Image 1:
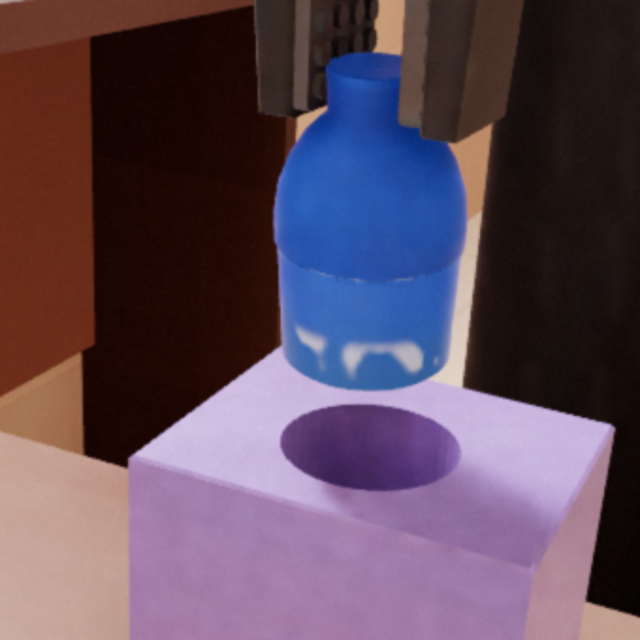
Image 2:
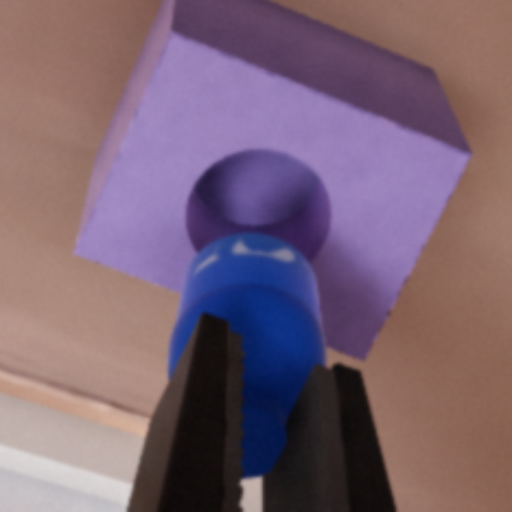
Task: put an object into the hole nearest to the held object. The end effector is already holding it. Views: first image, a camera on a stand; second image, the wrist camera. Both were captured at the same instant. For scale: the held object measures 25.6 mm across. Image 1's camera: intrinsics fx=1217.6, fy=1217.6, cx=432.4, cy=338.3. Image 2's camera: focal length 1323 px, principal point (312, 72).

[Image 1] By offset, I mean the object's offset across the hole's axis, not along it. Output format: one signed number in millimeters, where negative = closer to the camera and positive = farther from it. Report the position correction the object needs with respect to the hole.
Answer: 5.4
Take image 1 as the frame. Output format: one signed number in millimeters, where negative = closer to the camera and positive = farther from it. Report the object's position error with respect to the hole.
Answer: -5.4
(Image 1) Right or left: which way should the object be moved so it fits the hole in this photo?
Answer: right
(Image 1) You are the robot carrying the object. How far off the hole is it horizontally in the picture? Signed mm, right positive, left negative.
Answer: -1.8 mm
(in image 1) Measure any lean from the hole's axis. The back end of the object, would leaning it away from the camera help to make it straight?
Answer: Yes
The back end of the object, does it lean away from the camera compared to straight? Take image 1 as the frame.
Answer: No
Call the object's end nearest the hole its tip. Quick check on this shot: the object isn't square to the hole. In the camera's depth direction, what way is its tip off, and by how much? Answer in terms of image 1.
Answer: Away from the camera, 5°
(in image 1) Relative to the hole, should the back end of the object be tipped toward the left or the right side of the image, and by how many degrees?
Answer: Toward the right side, 2 degrees
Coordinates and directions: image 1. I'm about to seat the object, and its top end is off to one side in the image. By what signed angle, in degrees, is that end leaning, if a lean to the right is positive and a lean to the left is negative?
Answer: -2°
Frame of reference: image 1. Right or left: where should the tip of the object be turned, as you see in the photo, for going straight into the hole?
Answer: left
